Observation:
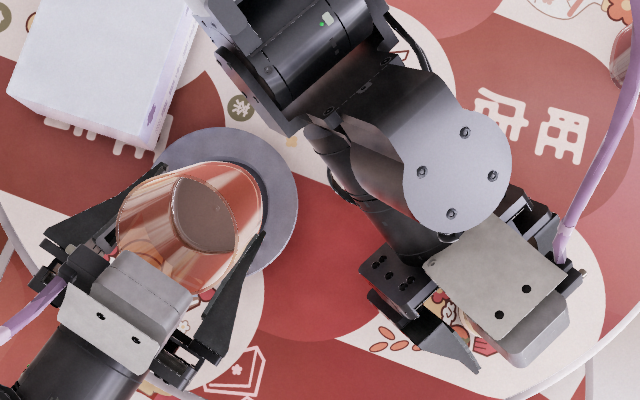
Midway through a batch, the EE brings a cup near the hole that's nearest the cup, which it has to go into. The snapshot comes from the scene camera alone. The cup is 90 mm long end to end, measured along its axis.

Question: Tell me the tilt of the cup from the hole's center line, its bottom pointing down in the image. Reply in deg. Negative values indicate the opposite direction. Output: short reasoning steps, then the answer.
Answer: Bottom at (216, 207)
50 mm back along its center line: (196, 222)
If it were straight, that would be at (210, 200)
The difference has a component of 21.2 px down in the image
At about 1.67 px/mm, that's 21.2 / 1.67 = 12.7 mm
Its top leans asin(12.7 / 50) = 15° that way, so its bottom points up in the image
Answer: -15
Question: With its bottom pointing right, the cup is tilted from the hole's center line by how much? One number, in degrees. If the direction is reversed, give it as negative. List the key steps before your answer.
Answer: Bottom at (216, 207)
50 mm back along its center line: (196, 222)
If it were straight, that would be at (210, 200)
The difference has a component of 14.0 px left
At about 1.69 px/mm, that's 14.0 / 1.69 = 8.3 mm
Its top leans asin(8.3 / 50) = 10° that way, so its bottom points right
Answer: 10
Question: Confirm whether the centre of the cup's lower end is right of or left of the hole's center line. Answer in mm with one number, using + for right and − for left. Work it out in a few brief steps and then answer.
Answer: Bottom at (216, 207), hole at (220, 203)
Gap along the axis ≈ 12.9 mm
Pushed straight in, it lands at (218, 209)
Its miss has a component of 2.0 px left
Scale that way ≈ 1.47 px/mm
Offset = 2.0 / 1.47 = 1.4 mm
Answer: -1.4
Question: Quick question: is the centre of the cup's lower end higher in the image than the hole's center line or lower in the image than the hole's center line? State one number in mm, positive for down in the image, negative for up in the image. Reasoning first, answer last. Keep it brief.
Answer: Bottom at (216, 207), hole at (220, 203)
Gap along the axis ≈ 12.9 mm
Pushed straight in, it lands at (218, 209)
Its miss has a component of 5.8 px down in the image
Scale that way ≈ 1.46 px/mm
Offset = 5.8 / 1.46 = 4.0 mm
Answer: 4.0
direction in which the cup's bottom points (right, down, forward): [0.10, -0.16, 0.98]
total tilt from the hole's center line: 18°
